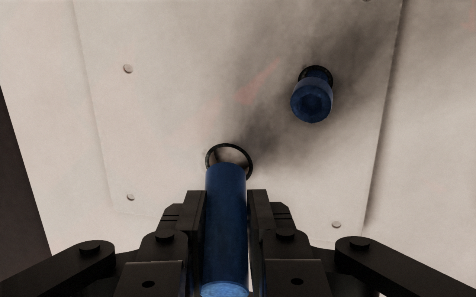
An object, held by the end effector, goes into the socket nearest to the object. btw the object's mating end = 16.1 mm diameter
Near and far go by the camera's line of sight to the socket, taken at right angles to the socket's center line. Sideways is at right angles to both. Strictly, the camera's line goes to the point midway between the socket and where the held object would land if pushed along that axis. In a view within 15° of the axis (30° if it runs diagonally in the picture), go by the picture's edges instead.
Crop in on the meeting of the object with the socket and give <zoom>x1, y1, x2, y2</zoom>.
<zoom>90, 67, 320, 297</zoom>
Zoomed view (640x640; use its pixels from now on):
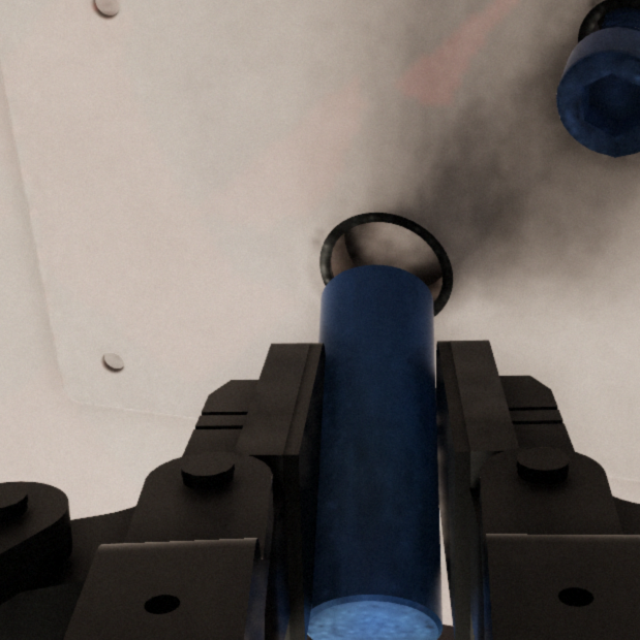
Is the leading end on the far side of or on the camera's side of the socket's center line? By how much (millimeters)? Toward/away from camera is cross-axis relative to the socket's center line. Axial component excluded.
Far side, 1.6 mm
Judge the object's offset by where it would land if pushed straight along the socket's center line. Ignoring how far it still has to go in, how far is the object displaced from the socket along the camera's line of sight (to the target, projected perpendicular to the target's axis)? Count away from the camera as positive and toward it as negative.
+1.6 mm
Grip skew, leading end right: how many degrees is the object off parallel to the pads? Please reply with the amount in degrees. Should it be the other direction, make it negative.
+1
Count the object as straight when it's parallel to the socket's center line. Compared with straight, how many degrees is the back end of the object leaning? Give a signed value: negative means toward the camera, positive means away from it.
+11°
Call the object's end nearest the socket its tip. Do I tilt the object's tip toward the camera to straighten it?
No.
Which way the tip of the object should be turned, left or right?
It should be turned to the right.
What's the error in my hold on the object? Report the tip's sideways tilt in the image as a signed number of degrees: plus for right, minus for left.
-17°
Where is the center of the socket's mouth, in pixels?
x=385, y=272
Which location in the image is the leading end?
x=377, y=299
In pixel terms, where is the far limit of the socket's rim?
x=366, y=314
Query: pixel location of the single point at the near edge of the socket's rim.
x=405, y=227
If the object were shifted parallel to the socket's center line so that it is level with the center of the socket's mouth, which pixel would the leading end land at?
x=385, y=281
